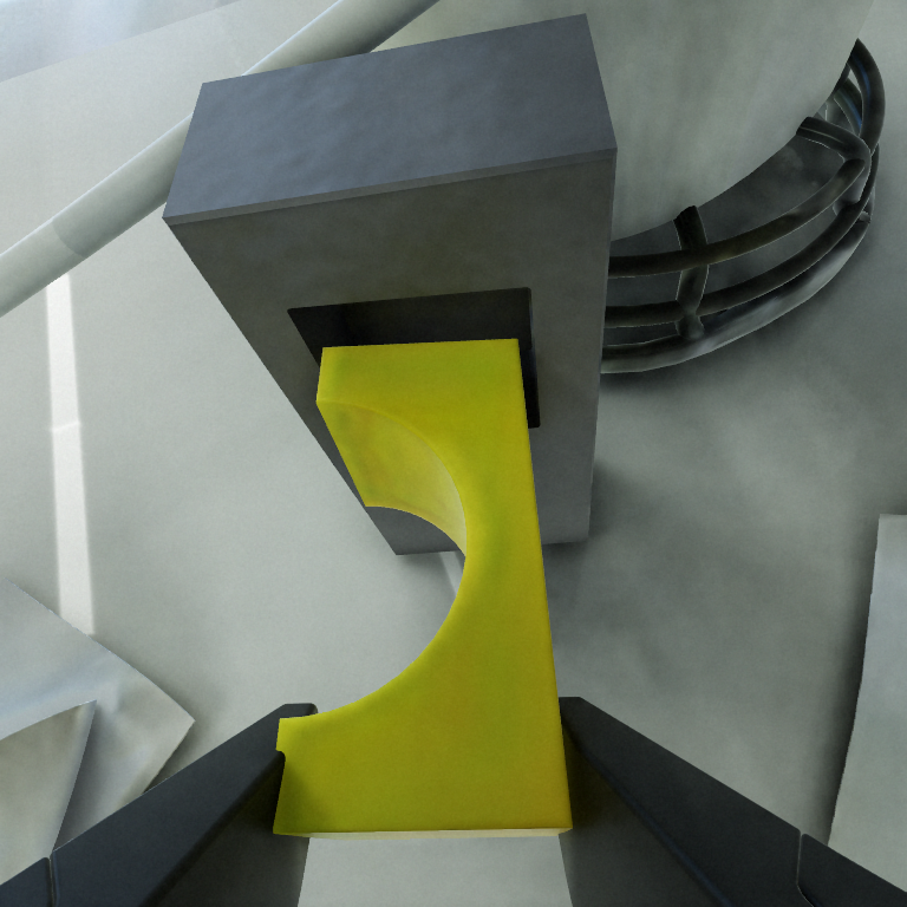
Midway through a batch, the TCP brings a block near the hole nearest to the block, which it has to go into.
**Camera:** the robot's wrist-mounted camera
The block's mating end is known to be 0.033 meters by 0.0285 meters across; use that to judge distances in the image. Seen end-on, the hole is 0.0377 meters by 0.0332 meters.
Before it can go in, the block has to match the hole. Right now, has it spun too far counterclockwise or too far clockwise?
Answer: clockwise
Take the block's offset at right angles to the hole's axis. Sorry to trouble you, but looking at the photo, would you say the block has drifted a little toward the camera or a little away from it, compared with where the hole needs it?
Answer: away
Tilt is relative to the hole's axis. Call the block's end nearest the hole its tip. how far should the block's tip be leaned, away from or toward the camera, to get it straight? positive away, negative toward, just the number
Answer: -3°
